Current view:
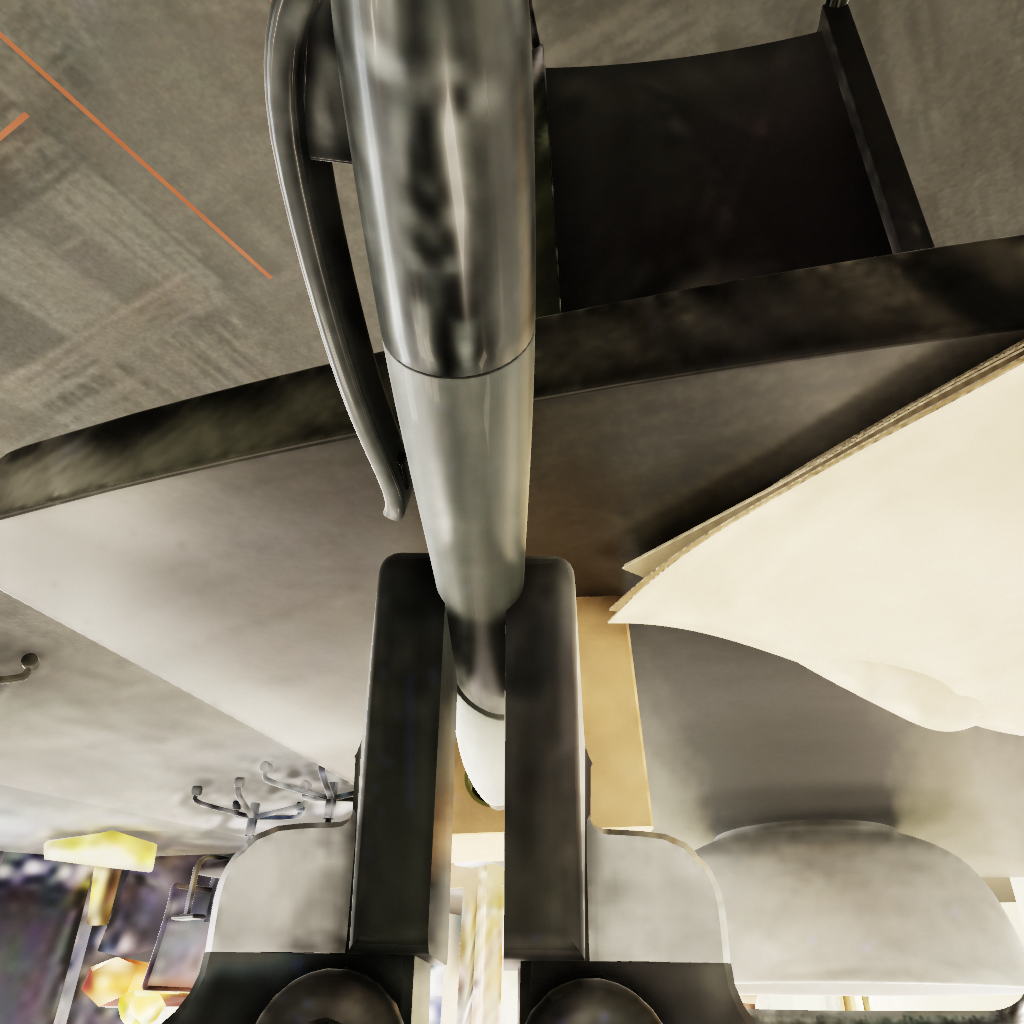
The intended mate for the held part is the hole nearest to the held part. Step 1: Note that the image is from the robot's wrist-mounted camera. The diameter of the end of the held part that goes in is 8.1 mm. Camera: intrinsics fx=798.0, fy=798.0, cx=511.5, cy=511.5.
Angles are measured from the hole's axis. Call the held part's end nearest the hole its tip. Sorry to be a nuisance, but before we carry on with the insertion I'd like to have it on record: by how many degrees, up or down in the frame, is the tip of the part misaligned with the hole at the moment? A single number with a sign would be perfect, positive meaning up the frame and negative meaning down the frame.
-3.0°
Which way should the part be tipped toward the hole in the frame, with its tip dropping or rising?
rising
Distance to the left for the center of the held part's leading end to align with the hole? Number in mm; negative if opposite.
+1.1
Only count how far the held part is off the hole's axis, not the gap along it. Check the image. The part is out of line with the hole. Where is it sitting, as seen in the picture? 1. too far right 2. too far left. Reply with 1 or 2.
1
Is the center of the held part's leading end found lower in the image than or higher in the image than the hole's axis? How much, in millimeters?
lower, 5.6 mm
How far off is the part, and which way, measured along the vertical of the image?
5.6 mm toward the bottom
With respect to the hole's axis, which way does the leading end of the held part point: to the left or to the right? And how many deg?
right, 0.2°
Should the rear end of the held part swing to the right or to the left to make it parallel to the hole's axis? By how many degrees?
right, 0.2°
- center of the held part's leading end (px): [499, 799]
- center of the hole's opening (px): [494, 776]
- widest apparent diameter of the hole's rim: 53 px
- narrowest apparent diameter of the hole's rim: 52 px
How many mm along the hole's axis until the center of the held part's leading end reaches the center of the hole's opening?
Can't tell exactly from nearly end-on: probably 0 to 14 mm. A side view would help.
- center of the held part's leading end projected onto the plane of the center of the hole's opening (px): [499, 806]
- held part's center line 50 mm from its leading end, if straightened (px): [491, 710]
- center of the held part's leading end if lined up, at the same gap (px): [493, 768]
